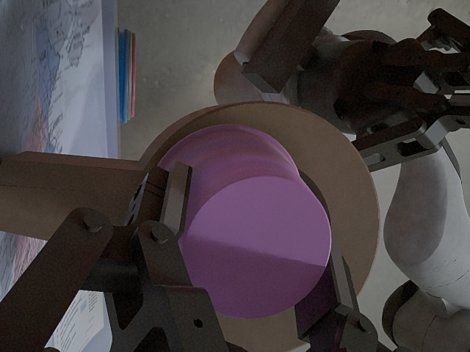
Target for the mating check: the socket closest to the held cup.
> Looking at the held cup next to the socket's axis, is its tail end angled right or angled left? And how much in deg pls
0.6 degrees right
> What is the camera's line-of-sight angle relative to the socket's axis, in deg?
19.9
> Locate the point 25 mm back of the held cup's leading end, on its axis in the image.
(239, 220)
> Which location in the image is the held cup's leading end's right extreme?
(300, 198)
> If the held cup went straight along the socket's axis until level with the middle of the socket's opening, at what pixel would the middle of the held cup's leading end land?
(222, 198)
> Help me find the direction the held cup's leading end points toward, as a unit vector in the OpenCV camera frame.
[-0.22, -0.25, 0.94]
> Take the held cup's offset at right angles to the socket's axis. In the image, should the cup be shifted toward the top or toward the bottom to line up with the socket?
Toward the bottom
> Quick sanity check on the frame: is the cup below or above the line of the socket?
Above
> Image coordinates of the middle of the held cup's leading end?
(225, 201)
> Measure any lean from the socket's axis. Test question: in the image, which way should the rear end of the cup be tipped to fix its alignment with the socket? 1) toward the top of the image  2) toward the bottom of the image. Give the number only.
1
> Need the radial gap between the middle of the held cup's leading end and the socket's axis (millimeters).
24
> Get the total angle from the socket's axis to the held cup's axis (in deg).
8.1
